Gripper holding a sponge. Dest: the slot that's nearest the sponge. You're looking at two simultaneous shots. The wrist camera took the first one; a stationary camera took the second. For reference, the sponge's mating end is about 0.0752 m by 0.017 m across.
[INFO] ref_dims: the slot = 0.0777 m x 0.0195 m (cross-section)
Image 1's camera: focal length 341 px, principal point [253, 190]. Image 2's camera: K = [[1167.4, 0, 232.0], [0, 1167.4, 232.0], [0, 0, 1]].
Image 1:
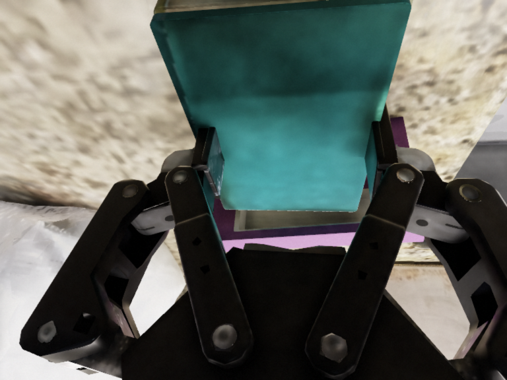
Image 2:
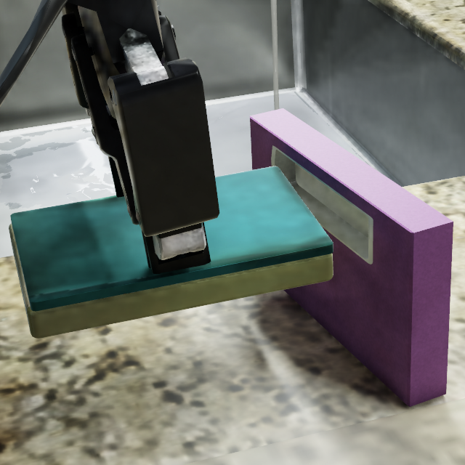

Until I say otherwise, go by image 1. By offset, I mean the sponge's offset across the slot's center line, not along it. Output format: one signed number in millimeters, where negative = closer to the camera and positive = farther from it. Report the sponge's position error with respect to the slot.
4.9
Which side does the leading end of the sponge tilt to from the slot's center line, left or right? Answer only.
Left
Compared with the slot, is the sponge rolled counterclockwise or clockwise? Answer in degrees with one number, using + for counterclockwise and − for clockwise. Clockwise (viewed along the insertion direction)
-1
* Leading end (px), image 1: [289, 198]
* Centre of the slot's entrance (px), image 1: [302, 210]
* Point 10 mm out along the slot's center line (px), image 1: [299, 202]
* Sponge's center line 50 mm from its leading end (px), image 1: [286, 141]
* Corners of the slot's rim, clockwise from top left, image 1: [241, 202], [370, 189], [374, 220], [238, 230]
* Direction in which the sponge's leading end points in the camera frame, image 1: [0.12, 0.53, 0.84]
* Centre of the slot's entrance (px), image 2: [318, 201]
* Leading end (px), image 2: [304, 219]
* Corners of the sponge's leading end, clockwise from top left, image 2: [276, 163], [334, 243], [335, 280], [278, 198]
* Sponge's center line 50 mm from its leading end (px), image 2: [185, 241]
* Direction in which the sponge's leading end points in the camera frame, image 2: [0.96, -0.18, 0.20]
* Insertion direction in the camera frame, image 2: [0.90, -0.24, 0.36]
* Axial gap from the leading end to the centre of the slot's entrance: 9.6 mm
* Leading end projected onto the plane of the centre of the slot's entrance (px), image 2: [325, 213]
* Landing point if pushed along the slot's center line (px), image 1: [293, 206]
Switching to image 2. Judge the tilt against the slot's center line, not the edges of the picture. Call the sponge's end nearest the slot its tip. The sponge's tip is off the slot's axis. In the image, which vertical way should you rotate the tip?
Up
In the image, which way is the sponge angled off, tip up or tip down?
Tip down
